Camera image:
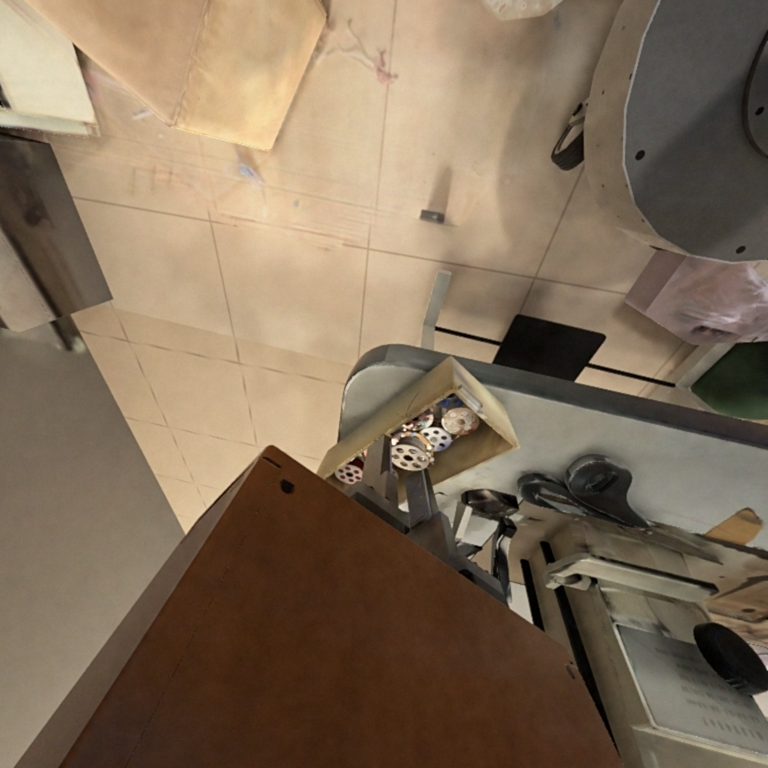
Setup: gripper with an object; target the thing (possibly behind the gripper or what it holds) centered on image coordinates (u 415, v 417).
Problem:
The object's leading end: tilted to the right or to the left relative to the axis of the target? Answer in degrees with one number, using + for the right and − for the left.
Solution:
6
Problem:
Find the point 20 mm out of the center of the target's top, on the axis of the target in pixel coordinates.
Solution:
(413, 437)
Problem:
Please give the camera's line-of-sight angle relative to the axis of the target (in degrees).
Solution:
42°
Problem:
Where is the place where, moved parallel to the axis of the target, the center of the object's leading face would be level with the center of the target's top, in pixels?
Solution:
(414, 415)
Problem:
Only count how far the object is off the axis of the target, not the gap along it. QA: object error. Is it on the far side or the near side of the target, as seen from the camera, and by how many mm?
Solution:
Near side, 2.0 mm
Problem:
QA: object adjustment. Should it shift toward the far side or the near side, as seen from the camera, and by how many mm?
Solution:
Far side, 2.0 mm
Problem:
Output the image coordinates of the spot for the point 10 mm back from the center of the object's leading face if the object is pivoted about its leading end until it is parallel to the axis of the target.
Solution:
(410, 456)
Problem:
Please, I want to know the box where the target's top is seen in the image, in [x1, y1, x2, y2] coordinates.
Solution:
[397, 403, 433, 430]
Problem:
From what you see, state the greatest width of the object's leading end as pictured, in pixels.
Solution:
41 px
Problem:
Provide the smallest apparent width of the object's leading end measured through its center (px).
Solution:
25 px
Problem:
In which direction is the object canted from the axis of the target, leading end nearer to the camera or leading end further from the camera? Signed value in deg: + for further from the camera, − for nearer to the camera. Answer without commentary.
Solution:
-6
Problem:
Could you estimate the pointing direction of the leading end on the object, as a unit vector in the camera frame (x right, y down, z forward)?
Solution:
[0.27, -0.64, 0.72]
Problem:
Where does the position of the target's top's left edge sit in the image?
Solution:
(397, 415)
